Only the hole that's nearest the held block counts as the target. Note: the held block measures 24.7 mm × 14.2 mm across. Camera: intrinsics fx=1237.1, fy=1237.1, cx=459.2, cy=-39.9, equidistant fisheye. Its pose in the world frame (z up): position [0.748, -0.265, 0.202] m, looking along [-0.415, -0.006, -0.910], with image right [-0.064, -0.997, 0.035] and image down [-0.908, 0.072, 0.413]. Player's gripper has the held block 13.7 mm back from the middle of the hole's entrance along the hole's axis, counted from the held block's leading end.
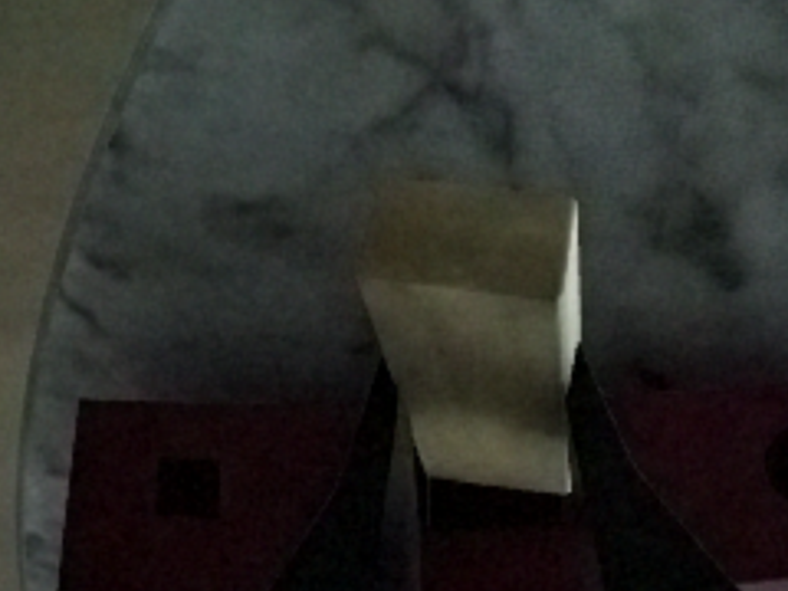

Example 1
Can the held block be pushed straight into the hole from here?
No. Tilt the held block's back end 5 degrees right, pivoting on its leading end. Turn it 12 degrees counterclockwise, as seen from its back end. Move the held block 1.9 mm toward the camera. Then guide it straight in.
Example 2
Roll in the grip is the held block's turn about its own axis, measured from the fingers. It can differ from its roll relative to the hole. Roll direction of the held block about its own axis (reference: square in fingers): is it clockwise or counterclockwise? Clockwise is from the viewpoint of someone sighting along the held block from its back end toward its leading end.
Clockwise
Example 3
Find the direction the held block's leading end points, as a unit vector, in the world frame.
[-0.92, -0.05, -0.39]
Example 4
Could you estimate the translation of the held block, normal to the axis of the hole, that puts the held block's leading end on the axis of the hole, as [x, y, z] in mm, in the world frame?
[-0.7, 0.0, 1.8]
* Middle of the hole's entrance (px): (501, 485)
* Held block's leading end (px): (504, 449)
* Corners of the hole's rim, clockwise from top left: (426, 447), (572, 441), (579, 524), (428, 530)
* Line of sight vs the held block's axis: 20 degrees
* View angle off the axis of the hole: 20 degrees
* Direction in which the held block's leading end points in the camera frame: [0.09, 0.67, 0.73]
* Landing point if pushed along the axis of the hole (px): (501, 476)
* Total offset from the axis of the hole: 1.9 mm
